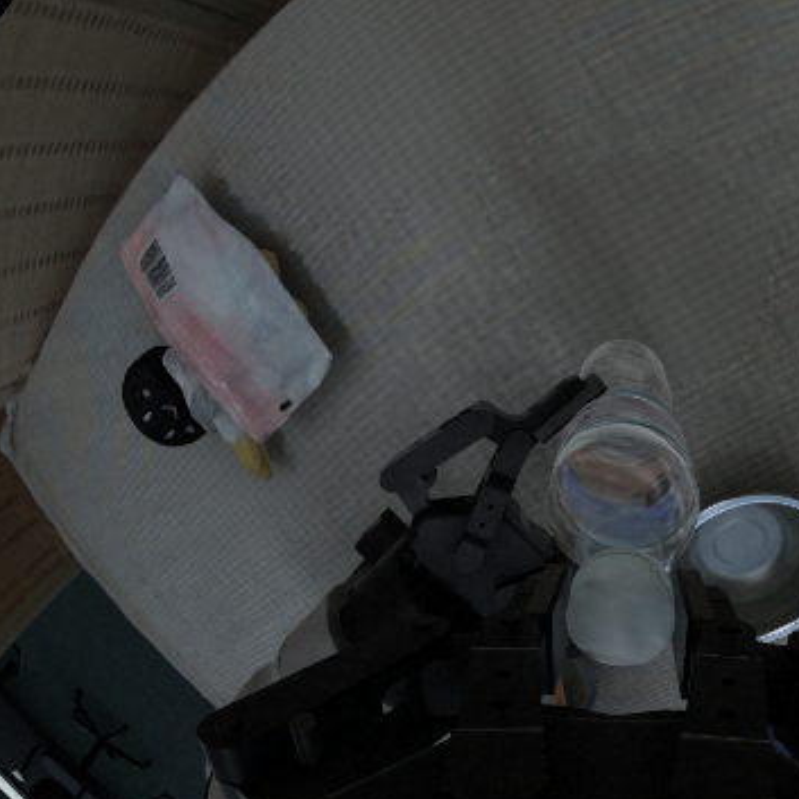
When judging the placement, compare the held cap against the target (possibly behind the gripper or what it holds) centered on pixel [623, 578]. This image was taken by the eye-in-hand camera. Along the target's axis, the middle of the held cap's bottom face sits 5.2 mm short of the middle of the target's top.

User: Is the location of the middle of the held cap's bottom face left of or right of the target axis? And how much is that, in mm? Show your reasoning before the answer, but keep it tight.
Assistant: Leading end at (621,594), target at (623,578)
Gap along the axis ≈ 5.2 mm
Pushed straight on, it lands at (621,584)
Its miss has a component of 1.8 px left
Scale that way ≈ 3.31 px/mm
Offset = 1.8 / 3.31 = 0.5 mm
So: 0.5 mm left
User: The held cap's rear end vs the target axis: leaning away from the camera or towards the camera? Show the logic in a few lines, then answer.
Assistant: If it were straight, the held cap would be seen about 39° from end-on
It's seen about 29° from end-on
Its rear end leans 39 - 29 = 10° towards the camera, so its leading end points away from the camera
So: towards
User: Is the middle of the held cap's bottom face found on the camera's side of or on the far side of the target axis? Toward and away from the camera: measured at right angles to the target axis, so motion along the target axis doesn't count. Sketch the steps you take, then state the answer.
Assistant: Leading end at (621,594), target at (623,578)
Gap along the axis ≈ 5.2 mm
Pushed straight on, it lands at (621,584)
Its miss has a component of 5.5 px away from the camera
Scale that way ≈ 2.62 px/mm
Offset = 5.5 / 2.62 = 2.1 mm
So: far side
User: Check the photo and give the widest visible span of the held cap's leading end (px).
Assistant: 103
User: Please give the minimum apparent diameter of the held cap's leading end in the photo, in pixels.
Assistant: 90
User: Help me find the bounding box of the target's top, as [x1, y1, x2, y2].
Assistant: [582, 544, 665, 609]
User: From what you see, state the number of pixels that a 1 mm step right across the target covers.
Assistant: 3.3
